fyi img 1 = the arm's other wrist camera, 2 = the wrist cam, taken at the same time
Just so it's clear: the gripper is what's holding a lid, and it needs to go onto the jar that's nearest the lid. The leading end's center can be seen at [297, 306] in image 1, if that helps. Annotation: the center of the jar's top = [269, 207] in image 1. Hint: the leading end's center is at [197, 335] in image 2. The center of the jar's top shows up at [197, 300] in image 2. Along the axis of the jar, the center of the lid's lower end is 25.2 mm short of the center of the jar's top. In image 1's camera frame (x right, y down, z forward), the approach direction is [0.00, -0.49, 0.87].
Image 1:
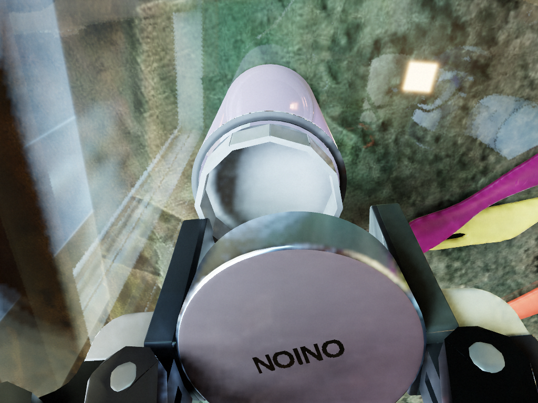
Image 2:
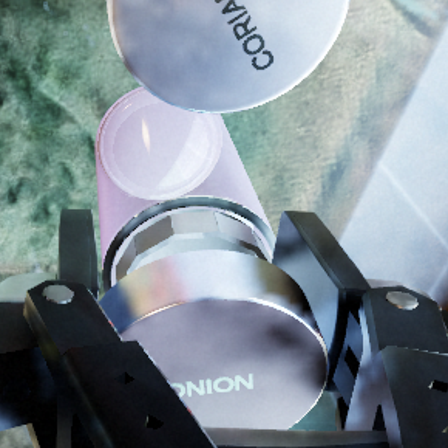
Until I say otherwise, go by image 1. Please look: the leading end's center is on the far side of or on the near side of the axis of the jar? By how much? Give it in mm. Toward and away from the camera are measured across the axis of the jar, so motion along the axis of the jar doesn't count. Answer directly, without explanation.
9 mm to the far side
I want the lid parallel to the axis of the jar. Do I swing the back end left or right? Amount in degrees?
2° right
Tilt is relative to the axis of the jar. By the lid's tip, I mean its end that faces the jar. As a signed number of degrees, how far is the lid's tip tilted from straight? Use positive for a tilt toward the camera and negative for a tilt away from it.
-6°
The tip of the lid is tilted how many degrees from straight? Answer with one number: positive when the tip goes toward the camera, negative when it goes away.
-6°
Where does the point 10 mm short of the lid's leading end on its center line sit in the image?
[298, 343]
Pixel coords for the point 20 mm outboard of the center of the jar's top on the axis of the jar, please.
[268, 255]
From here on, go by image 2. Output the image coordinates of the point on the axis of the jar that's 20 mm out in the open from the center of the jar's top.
[210, 357]
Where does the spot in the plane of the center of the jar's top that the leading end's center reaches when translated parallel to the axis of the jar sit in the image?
[181, 265]
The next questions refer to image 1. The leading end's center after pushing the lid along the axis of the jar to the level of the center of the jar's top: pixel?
[290, 236]
